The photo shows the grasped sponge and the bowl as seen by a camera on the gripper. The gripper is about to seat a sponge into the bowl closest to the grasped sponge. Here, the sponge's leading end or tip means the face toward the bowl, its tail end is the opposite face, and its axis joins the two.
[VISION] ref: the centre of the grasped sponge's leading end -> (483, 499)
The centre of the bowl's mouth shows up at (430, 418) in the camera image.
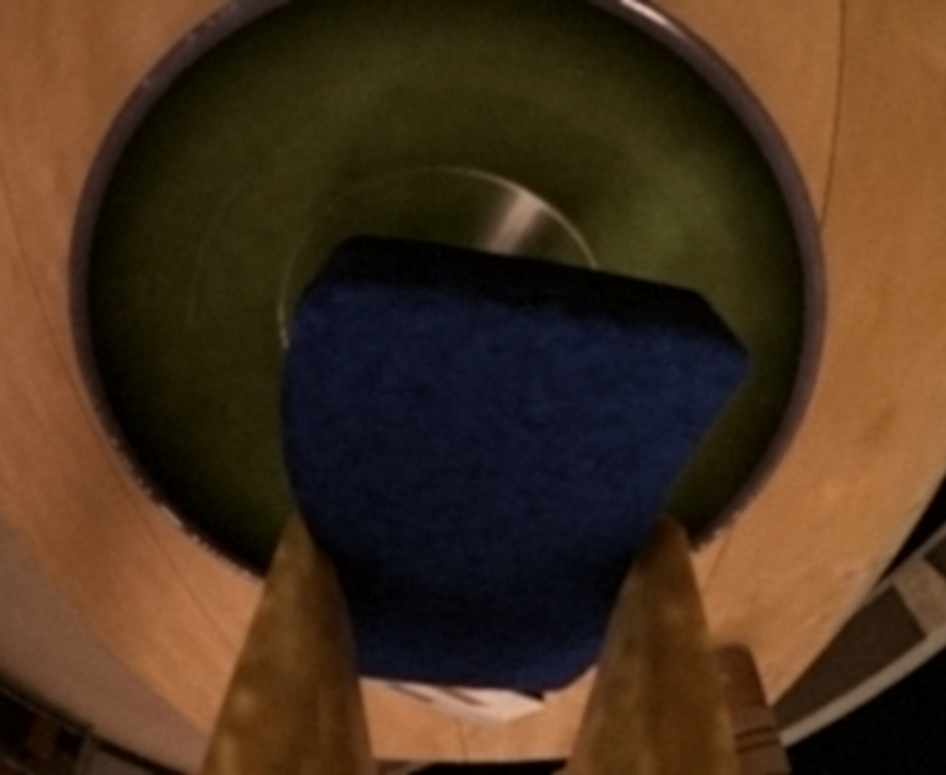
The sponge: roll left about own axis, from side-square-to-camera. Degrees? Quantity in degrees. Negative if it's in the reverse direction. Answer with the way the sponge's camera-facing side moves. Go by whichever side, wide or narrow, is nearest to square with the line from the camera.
-5
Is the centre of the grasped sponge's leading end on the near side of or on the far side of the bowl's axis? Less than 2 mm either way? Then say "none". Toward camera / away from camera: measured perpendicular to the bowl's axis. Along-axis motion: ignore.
Far side
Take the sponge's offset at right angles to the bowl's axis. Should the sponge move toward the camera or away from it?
toward
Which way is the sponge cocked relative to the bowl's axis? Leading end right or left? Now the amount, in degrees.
0°
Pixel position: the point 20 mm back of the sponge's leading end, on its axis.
(483, 572)
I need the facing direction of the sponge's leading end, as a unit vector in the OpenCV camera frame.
[0.00, -0.56, 0.83]
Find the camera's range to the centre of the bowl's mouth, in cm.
12.7 cm
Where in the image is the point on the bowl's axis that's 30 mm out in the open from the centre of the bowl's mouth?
(418, 508)
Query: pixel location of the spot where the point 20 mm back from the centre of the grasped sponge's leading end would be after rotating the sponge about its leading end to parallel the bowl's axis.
(483, 571)
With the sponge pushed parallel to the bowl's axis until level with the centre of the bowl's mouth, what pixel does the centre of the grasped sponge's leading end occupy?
(482, 444)
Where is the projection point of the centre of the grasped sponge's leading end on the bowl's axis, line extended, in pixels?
(423, 472)
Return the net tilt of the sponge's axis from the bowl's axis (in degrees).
1°
